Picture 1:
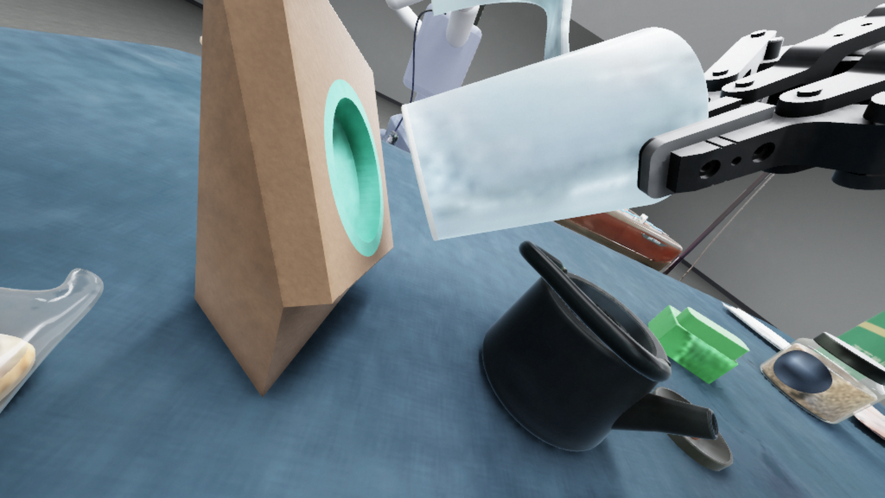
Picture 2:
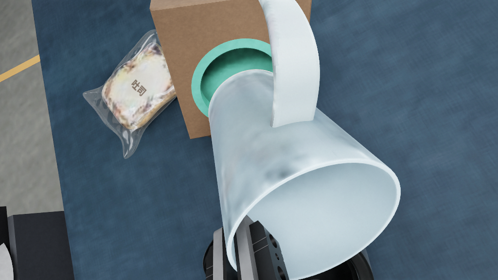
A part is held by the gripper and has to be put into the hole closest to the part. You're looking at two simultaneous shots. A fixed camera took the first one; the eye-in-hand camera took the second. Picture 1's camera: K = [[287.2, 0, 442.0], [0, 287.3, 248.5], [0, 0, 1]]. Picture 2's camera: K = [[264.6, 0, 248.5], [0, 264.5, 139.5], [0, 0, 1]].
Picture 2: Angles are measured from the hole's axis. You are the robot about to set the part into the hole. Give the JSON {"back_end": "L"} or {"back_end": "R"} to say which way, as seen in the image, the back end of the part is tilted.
{"back_end": "R"}
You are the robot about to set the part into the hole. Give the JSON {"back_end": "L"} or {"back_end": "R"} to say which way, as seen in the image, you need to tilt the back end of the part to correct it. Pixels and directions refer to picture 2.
{"back_end": "L"}
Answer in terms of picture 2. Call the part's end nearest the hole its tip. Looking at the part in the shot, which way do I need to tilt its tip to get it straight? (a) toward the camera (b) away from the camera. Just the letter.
a
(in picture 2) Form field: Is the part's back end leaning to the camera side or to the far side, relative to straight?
The back end leans 7° to the camera side.
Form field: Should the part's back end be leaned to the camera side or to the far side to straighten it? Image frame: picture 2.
The back end should be leaned 7° to the far side.
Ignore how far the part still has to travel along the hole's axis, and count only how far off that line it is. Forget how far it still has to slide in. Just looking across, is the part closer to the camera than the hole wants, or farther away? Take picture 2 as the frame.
farther away
